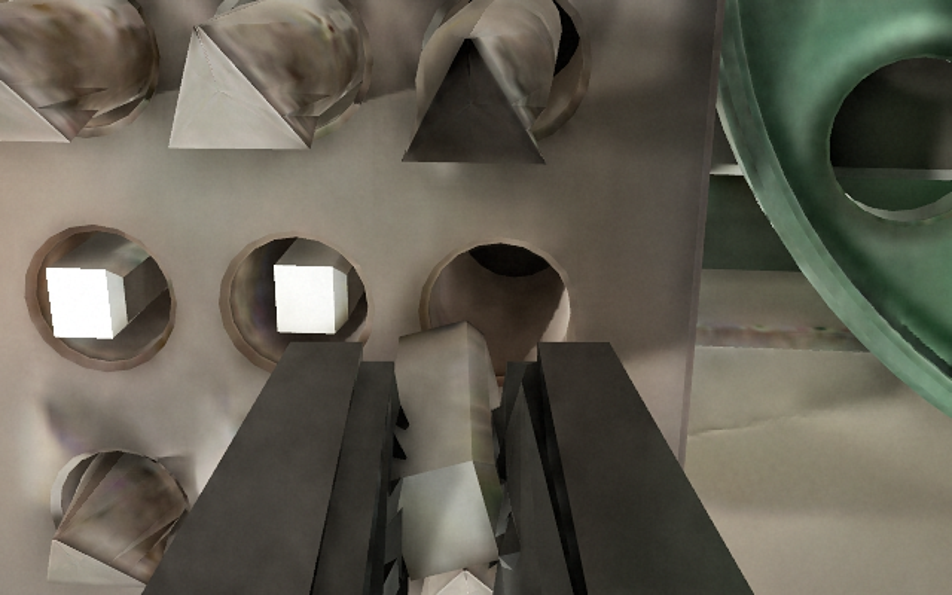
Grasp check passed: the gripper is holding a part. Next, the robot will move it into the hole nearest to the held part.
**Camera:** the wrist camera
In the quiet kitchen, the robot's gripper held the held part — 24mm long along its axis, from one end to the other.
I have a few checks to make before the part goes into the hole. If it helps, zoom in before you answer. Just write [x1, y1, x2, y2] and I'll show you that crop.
[240, 115, 720, 595]
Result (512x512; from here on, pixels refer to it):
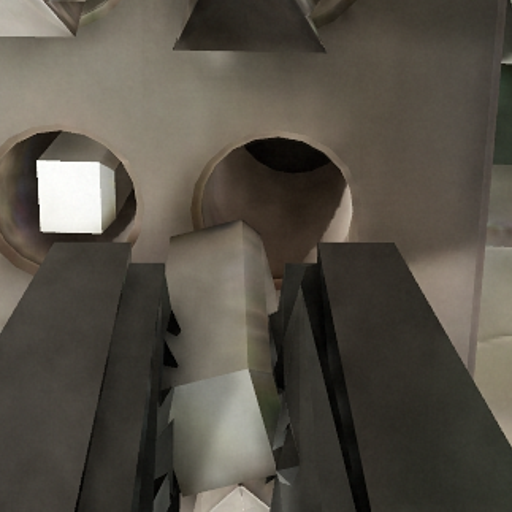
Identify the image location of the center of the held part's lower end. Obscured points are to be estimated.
[224, 266]
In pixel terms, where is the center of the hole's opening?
[275, 212]
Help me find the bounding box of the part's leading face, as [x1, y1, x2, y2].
[170, 214, 277, 315]
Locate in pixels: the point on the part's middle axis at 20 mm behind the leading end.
[223, 399]
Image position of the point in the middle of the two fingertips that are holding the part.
[223, 375]
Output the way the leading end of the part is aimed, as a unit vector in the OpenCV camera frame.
[-0.02, -0.29, 0.96]
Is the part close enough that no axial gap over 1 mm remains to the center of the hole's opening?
no
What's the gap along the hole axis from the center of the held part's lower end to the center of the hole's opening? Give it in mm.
12.1 mm
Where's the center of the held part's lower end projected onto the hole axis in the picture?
[265, 271]
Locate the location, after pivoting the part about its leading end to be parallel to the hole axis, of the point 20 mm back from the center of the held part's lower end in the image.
[186, 408]
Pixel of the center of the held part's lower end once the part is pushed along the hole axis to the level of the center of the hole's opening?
[240, 207]
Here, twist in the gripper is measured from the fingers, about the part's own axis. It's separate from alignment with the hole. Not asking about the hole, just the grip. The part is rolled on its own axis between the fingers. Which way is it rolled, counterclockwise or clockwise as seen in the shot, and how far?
Counterclockwise, 15°
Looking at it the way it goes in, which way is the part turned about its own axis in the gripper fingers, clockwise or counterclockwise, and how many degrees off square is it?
15° counterclockwise
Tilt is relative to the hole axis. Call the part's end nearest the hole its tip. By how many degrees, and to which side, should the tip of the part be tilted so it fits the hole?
5° to the right
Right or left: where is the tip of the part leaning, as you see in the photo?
left
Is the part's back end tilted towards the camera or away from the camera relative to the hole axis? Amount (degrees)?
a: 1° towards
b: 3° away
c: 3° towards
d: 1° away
c
